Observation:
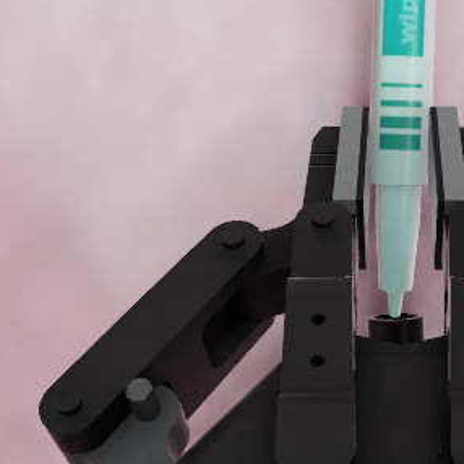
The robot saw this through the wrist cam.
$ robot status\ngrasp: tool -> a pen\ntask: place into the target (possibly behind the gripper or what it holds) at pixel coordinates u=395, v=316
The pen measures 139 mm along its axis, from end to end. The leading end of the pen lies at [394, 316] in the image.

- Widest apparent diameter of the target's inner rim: 43 px
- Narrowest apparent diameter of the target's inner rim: 6 px
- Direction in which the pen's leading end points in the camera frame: [-0.03, 0.99, 0.10]
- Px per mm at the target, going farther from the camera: 0.5
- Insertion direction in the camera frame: [0.04, 1.00, -0.04]
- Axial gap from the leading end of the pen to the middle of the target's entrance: 0.9 mm
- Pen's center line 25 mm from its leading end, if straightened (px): [391, 225]
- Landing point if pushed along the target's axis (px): [394, 320]
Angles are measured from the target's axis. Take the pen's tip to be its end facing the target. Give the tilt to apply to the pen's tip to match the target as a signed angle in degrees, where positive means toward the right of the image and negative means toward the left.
+4°
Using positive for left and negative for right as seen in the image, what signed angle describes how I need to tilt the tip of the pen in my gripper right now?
-4°
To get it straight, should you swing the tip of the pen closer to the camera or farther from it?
closer
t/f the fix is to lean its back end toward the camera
false
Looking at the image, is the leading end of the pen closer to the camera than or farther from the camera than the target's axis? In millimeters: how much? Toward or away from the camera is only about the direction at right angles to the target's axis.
Can't tell exactly from this view: somewhere between 13.0 mm closer and 2.0 mm farther. A closer look or another angle would help.
